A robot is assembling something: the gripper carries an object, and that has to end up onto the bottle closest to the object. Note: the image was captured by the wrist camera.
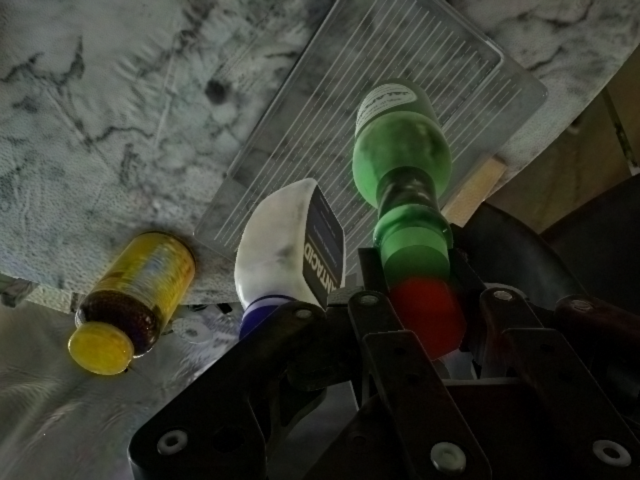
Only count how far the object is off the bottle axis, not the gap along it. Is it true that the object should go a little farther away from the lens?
No
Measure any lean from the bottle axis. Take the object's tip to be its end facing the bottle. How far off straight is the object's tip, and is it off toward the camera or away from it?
5°, toward the camera
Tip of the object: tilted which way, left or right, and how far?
5° to the left
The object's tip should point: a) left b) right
b
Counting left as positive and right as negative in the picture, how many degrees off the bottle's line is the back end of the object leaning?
-5°
